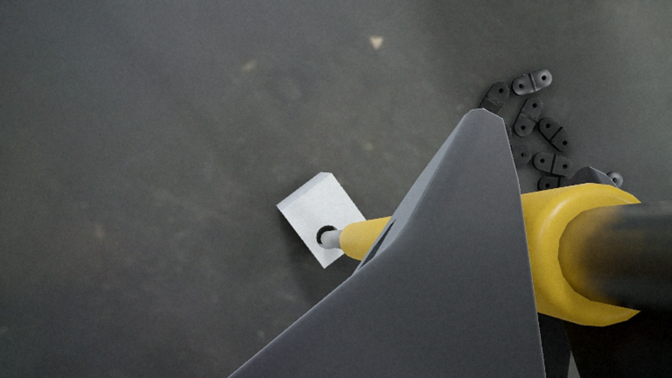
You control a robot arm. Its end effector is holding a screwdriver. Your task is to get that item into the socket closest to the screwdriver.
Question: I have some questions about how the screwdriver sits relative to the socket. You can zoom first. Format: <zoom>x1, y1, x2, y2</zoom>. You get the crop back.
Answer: <zoom>280, 190, 380, 290</zoom>
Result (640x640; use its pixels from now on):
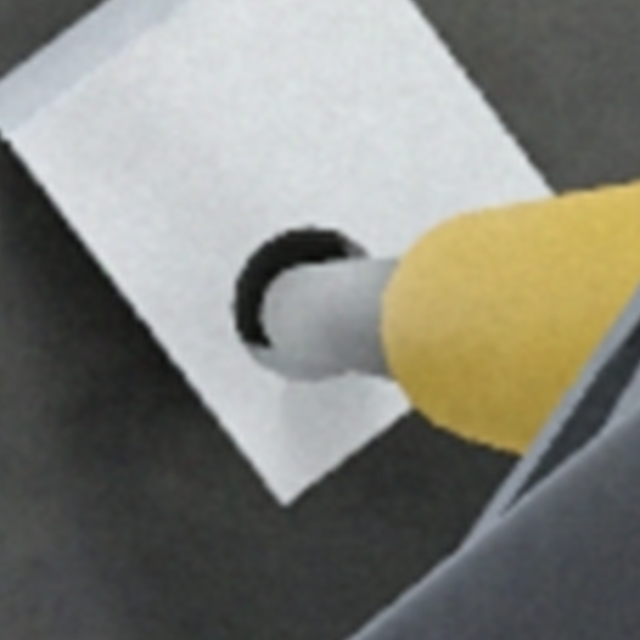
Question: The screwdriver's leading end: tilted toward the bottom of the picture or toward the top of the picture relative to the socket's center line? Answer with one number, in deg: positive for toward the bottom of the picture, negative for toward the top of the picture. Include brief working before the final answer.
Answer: Leading end at (308, 313)
50 mm back along its center line: (387, 318)
If it were straight, that would be at (429, 423)
The difference has a component of 105.4 px toward the top of the picture
At about 18.17 px/mm, that's 105.4 / 18.17 = 5.8 mm
Its back end leans asin(5.8 / 50) = 7° that way, so its leading end points toward the bottom of the picture
Answer: 7
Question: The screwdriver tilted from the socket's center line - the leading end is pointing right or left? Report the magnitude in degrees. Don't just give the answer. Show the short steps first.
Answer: Leading end at (308, 313)
50 mm back along its center line: (387, 318)
If it were straight, that would be at (429, 423)
The difference has a component of 41.1 px left
At about 18.03 px/mm, that's 41.1 / 18.03 = 2.3 mm
Its back end leans asin(2.3 / 50) = 3° that way, so its leading end points right
Answer: right, 3°
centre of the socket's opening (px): (310, 304)
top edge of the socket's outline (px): (310, 225)
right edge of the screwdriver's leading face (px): (357, 312)
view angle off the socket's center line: 10°
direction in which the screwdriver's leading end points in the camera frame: [-0.10, 0.08, 0.99]
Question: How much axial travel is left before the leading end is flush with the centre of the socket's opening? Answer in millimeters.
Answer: Hard to tell when looking along the axis: probably 0 to 14 mm. A look from the side would help.
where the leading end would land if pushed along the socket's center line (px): (306, 311)
